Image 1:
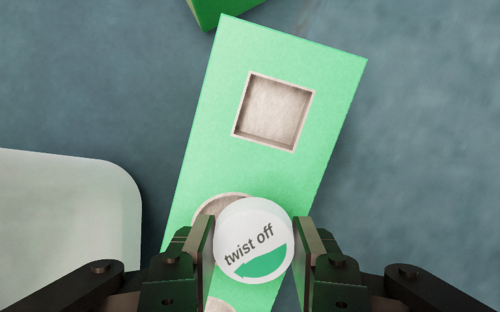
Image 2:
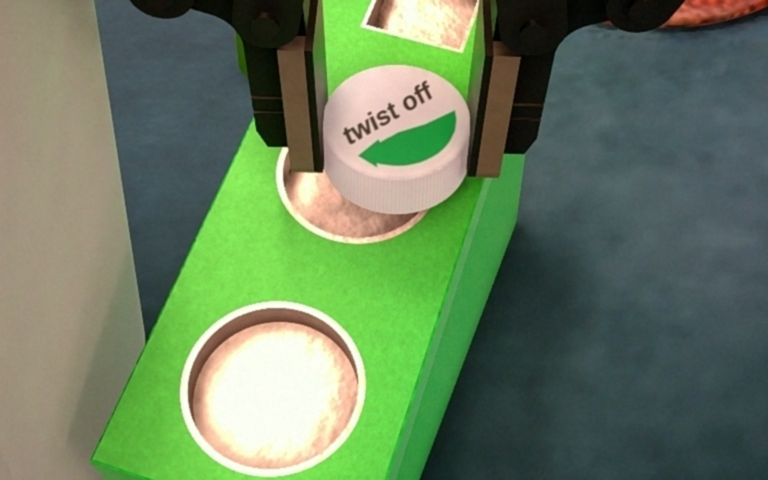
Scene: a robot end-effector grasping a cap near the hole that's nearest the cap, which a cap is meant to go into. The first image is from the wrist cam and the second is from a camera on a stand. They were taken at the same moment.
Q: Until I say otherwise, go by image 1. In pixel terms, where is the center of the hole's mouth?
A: (234, 231)
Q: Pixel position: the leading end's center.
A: (253, 234)
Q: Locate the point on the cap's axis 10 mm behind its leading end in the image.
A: (253, 245)
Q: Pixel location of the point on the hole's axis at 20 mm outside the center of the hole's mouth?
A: (231, 258)
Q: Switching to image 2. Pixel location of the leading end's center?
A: (395, 154)
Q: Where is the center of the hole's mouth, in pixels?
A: (358, 171)
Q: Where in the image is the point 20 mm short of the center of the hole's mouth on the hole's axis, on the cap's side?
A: (357, 119)
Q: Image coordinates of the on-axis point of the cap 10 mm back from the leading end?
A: (396, 125)
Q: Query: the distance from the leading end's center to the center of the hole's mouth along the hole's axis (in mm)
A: 5 mm
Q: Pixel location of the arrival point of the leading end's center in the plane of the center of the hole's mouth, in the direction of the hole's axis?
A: (395, 166)
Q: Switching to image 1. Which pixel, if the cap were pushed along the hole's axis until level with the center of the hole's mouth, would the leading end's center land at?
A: (253, 228)
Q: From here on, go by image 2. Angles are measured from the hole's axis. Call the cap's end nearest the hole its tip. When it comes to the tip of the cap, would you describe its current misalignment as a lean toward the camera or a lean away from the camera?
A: Toward
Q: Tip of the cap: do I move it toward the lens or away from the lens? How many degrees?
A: Away from the lens, 4°
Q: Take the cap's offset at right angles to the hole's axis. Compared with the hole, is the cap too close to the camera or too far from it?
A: Too far
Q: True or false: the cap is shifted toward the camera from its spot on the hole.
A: False
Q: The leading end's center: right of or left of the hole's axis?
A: right
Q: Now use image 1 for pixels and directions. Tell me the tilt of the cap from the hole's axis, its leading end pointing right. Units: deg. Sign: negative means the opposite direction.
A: 1
